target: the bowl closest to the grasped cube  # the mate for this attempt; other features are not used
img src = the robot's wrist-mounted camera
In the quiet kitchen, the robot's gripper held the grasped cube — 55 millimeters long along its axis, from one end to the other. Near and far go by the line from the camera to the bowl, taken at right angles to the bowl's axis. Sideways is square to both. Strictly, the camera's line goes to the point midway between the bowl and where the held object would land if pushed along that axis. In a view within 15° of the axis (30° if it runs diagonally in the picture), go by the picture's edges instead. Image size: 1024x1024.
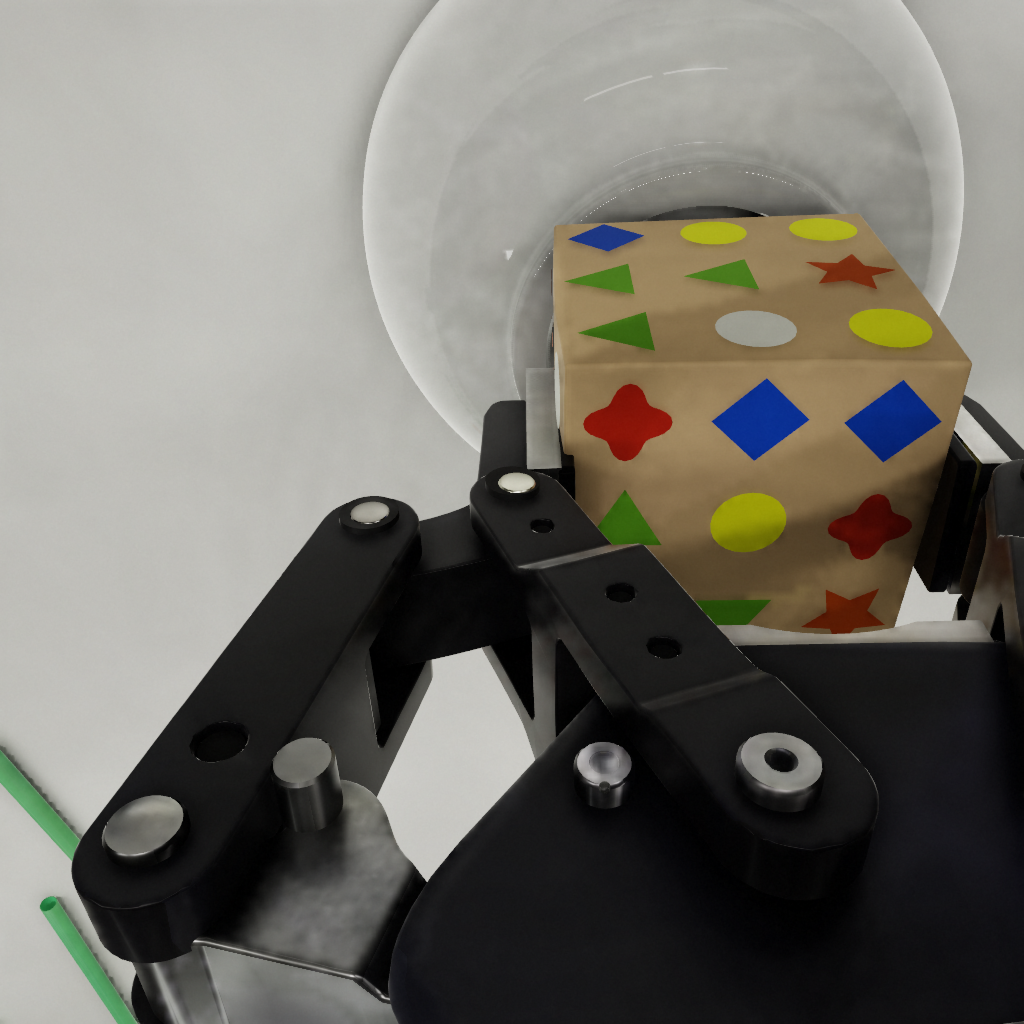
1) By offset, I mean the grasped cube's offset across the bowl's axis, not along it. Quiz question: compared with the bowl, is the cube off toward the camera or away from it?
Toward it

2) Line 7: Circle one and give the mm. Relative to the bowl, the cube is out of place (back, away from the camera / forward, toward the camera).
Forward, toward the camera, 4 mm
